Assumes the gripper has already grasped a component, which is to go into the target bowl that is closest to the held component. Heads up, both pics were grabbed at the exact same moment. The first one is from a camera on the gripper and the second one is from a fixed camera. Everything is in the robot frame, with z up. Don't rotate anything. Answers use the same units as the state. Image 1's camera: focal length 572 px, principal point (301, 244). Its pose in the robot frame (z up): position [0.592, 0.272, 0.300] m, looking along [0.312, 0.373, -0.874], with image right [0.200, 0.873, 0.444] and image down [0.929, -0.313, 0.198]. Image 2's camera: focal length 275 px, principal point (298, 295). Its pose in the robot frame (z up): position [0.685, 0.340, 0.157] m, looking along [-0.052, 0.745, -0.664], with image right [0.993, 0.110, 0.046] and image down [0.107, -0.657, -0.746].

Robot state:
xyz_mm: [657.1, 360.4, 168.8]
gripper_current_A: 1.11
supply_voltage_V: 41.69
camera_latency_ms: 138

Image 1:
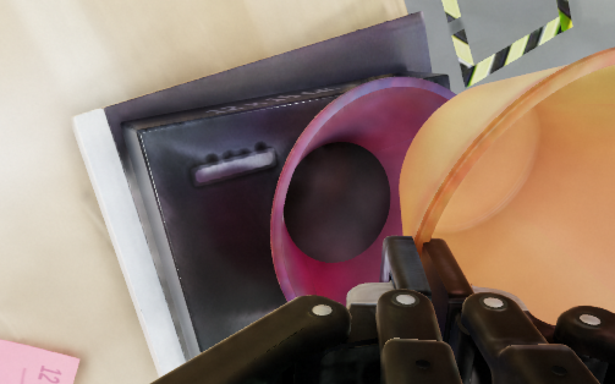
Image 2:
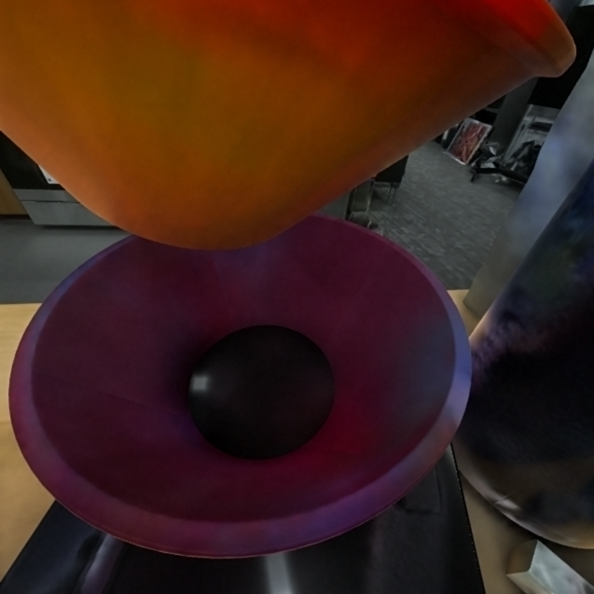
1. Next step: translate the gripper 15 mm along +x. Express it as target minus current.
[15.0, 0.0, 0.0]
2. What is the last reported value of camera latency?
138 ms
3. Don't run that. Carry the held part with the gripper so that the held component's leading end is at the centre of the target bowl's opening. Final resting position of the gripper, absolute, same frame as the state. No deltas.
[680.6, 341.7, 143.0]
